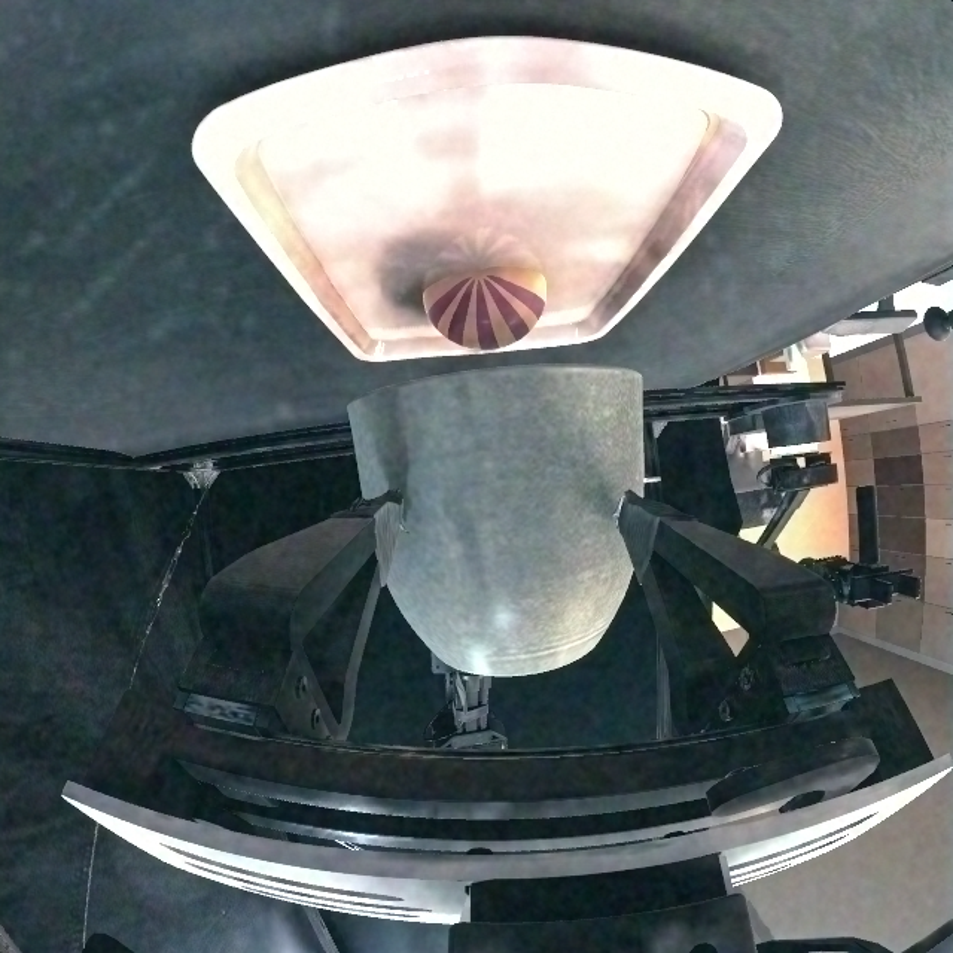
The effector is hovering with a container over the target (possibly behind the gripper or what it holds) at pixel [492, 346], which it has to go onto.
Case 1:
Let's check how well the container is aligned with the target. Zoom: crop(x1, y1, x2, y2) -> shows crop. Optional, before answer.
crop(260, 170, 740, 650)
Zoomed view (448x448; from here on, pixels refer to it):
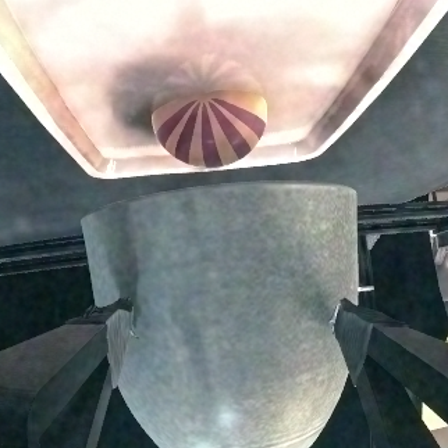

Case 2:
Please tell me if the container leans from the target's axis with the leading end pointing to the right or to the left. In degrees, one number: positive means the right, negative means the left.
+1

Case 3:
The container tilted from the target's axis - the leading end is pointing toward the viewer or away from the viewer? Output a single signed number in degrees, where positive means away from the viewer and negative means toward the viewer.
-5

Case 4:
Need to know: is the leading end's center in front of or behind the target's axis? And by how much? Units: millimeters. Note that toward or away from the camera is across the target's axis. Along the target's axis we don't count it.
Can't tell exactly from this view: somewhere between 14 mm in front and 4 mm in front. A closer look or another angle would help.

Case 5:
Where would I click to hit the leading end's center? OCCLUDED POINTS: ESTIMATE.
(220, 204)

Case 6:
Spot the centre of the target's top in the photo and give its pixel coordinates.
(216, 164)

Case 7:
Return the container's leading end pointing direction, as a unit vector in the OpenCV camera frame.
[-0.09, -0.99, -0.06]

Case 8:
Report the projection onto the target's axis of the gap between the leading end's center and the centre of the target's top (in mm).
21

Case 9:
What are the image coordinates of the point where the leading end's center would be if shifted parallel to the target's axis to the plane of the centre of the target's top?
(214, 160)

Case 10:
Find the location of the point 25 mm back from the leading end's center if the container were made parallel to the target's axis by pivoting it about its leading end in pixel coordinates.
(226, 258)
